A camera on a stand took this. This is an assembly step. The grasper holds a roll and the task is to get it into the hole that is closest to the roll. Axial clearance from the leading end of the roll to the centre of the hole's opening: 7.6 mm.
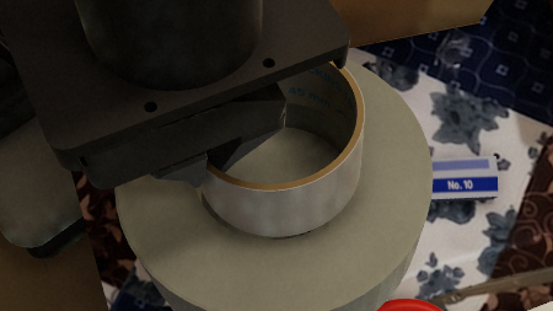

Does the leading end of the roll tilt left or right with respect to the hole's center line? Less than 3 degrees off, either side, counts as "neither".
neither

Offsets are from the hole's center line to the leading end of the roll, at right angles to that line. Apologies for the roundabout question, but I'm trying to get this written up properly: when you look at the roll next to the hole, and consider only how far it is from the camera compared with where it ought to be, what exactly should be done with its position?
Move it farther from the camera

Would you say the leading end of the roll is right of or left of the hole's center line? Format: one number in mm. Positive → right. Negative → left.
2.7

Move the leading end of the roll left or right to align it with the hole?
left

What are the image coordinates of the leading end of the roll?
(279, 163)

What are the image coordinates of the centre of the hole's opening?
(274, 165)

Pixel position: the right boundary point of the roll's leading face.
(359, 154)

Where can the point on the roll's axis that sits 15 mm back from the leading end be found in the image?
(277, 147)

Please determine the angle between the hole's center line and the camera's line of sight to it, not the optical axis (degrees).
31

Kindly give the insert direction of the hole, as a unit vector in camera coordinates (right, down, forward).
[0.00, 0.49, 0.87]

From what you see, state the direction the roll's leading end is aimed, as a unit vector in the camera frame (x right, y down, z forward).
[0.01, 0.50, 0.86]

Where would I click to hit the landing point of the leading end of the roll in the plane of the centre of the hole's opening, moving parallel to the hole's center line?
(280, 170)
